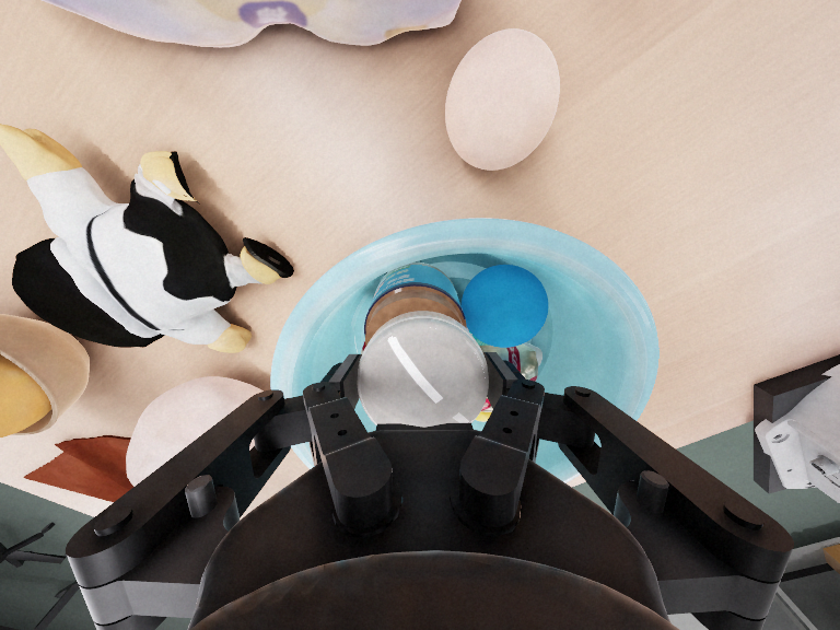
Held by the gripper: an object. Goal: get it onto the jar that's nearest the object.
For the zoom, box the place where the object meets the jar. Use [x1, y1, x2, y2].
[330, 240, 560, 470]
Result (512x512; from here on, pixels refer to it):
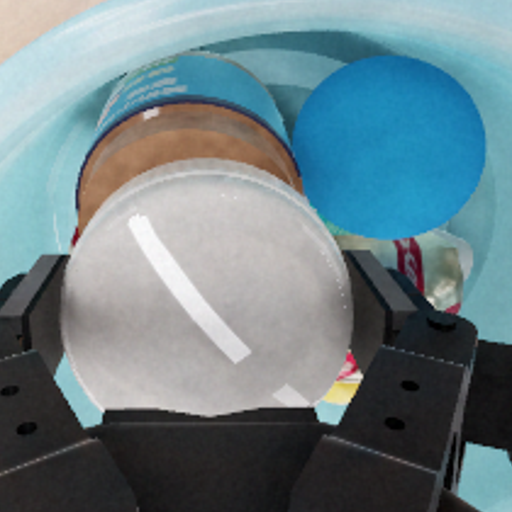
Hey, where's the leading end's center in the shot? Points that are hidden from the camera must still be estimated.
(205, 286)
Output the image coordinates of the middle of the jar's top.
(189, 231)
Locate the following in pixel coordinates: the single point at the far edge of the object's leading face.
(206, 403)
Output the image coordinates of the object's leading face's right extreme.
(337, 284)
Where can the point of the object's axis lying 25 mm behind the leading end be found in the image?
(206, 331)
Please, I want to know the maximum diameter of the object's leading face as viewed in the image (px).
263 px
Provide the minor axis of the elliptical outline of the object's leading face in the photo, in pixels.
244 px
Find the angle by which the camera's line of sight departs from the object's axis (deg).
23.7 degrees
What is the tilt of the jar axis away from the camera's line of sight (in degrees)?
33.3 degrees
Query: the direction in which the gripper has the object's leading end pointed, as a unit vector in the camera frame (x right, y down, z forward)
[0.00, -0.21, 0.98]
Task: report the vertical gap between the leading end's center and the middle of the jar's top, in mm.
13 mm
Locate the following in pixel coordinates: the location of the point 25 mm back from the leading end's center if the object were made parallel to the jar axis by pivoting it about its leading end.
(207, 356)
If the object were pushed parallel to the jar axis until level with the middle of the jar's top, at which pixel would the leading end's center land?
(204, 257)
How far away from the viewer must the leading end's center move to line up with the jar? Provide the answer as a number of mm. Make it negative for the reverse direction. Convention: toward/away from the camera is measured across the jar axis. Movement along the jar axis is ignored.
-9
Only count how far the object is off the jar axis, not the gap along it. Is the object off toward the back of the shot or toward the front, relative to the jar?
Toward the back
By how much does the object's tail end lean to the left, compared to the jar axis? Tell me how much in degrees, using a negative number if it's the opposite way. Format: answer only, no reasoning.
0.4
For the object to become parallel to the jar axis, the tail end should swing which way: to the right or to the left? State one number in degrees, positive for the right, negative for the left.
0.4
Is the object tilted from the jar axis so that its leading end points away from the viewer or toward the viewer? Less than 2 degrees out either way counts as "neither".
away
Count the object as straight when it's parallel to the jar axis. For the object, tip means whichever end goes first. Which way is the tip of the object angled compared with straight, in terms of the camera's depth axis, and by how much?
Away from the camera, 15.0°
